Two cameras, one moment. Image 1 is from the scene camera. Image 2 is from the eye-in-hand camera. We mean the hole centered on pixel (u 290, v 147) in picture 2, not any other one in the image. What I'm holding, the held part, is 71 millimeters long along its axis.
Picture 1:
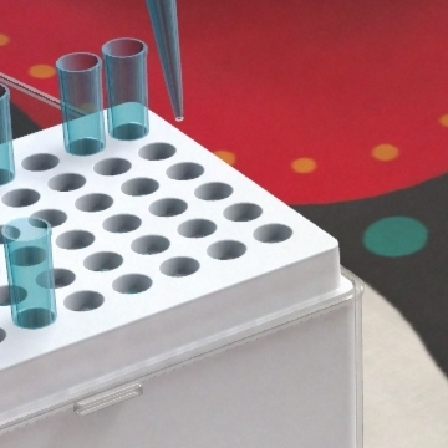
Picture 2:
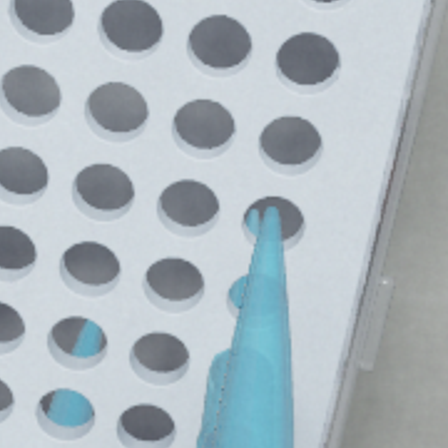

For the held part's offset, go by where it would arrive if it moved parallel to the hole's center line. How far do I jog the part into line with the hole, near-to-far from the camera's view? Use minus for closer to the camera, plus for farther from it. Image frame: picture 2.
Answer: +3.7 mm
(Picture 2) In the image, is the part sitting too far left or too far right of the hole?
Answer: Left
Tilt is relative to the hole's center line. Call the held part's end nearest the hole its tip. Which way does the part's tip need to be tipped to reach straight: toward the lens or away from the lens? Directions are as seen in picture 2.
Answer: Away from the lens, by 6°.
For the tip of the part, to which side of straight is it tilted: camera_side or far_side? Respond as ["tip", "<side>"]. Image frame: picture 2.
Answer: ["tip", "camera_side"]
